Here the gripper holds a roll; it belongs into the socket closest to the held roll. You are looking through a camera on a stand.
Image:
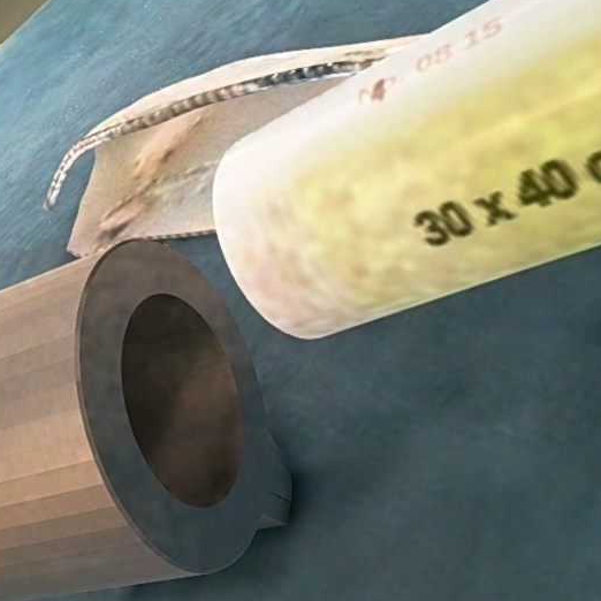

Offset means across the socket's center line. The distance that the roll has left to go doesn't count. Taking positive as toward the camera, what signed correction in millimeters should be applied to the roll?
-1.8 mm
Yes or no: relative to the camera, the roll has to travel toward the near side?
No
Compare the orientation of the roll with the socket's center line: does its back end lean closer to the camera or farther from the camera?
closer
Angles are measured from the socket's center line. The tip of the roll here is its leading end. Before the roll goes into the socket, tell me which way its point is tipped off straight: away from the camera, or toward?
Away
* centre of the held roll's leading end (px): [278, 239]
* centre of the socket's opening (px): [187, 397]
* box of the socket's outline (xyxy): [121, 293, 242, 507]
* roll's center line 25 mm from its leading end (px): [399, 188]
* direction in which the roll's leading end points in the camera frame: [-0.72, 0.29, 0.64]
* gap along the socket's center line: 29.5 mm
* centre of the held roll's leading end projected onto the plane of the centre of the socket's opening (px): [148, 286]
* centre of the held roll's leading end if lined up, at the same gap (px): [321, 360]
